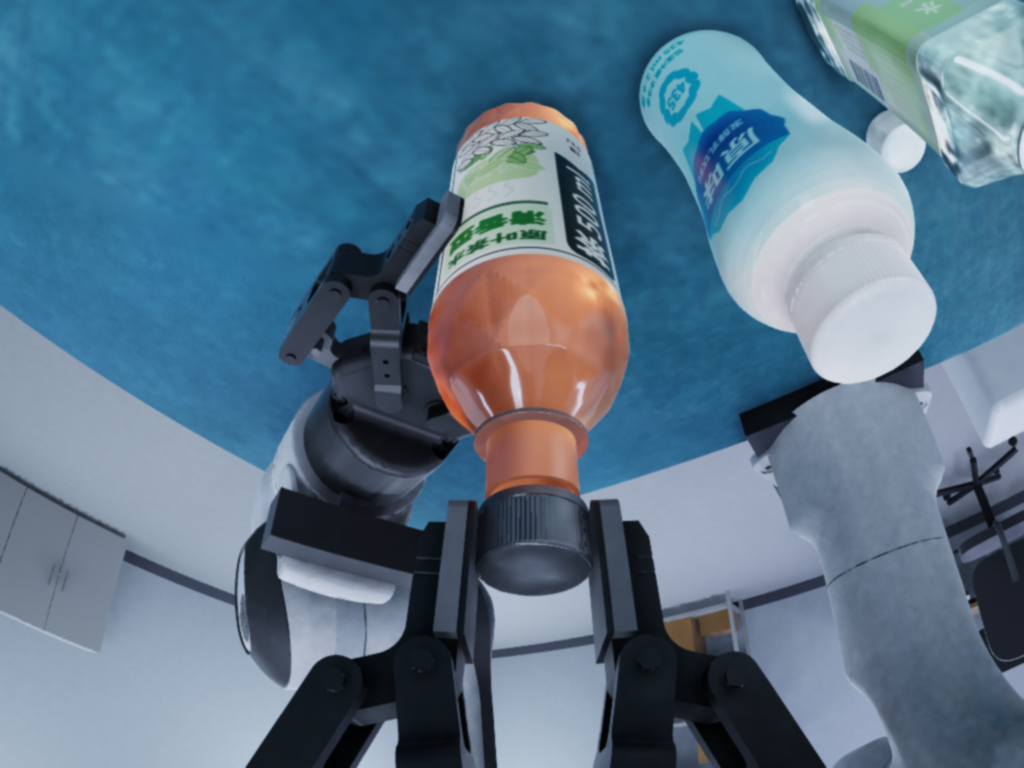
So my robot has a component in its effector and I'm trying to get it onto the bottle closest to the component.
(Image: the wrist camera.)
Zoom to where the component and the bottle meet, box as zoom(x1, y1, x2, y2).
zoom(440, 430, 630, 620)
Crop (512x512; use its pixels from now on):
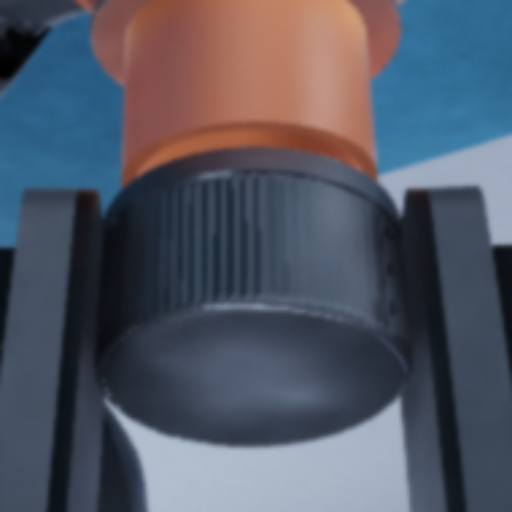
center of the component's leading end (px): (251, 235)
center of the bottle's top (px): (249, 183)
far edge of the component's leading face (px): (253, 311)
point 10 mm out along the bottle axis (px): (252, 277)
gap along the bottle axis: 3.1 mm
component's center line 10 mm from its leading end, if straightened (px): (254, 327)
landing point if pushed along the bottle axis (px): (251, 207)
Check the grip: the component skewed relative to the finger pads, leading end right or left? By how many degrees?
0 degrees
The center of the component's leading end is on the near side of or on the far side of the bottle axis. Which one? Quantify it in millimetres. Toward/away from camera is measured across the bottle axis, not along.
5.4 mm to the far side
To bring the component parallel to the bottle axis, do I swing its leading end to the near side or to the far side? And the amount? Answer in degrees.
9 degrees to the near side
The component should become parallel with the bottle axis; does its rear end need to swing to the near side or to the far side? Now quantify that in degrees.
9 degrees to the far side
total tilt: 9 degrees
